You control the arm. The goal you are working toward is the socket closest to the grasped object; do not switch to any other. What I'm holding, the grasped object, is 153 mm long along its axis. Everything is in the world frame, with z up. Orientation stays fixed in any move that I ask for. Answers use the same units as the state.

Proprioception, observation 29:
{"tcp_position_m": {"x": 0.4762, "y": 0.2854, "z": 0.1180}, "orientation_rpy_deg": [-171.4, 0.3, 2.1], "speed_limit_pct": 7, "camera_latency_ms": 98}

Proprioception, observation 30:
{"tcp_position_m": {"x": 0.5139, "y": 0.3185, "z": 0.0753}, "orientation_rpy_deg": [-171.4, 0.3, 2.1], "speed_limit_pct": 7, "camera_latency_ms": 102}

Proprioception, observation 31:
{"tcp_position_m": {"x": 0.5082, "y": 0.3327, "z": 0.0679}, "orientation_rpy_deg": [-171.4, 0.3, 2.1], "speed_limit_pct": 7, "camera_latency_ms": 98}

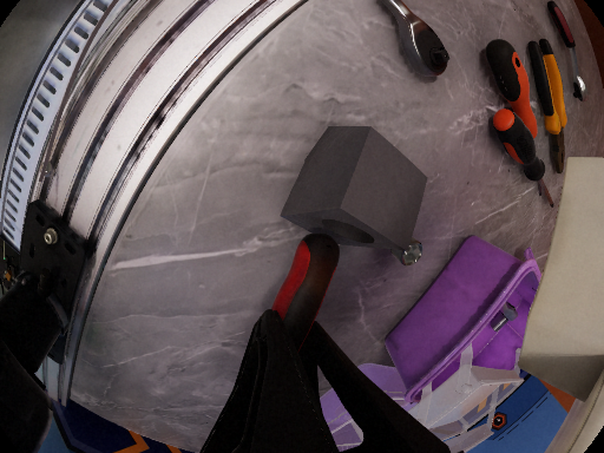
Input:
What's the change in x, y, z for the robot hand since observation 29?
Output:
{"x": 0.0320, "y": 0.0473, "z": -0.0501}
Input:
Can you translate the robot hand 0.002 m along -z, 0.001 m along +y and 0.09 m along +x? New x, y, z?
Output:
{"x": 0.5982, "y": 0.3337, "z": 0.0659}
